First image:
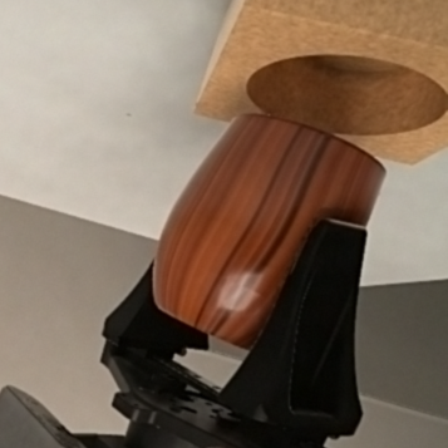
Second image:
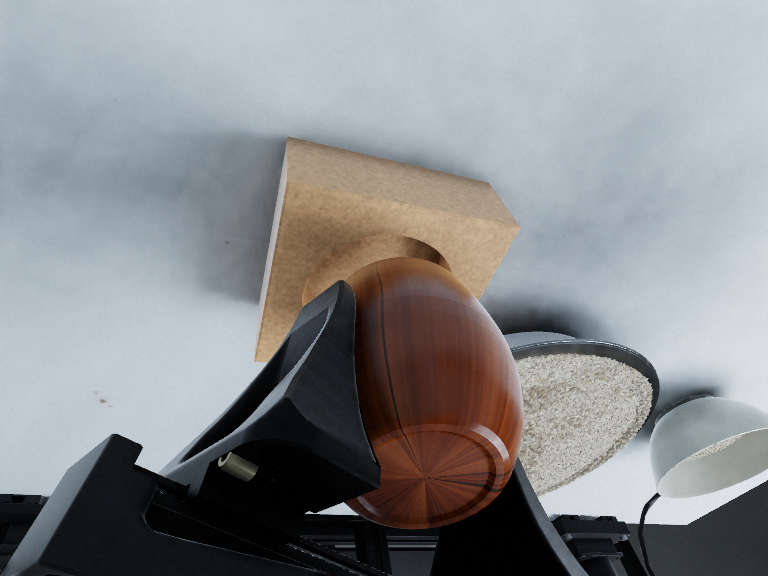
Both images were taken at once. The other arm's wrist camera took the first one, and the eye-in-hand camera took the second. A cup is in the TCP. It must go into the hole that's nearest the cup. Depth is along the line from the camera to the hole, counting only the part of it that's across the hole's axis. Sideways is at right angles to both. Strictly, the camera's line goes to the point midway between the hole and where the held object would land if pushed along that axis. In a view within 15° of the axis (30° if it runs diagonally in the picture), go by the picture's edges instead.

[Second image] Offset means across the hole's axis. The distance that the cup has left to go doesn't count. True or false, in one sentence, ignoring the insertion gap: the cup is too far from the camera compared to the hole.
False, it is not too far from the camera.

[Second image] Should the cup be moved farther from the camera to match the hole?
Yes

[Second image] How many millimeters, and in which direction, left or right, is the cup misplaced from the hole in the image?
6.7 mm, right

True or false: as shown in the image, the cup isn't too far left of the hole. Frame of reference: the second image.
True

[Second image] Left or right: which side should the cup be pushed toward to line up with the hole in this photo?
left

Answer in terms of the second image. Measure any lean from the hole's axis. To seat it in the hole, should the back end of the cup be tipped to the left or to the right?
right

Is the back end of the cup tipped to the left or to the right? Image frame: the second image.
left

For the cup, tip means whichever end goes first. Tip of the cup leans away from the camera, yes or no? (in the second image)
Yes
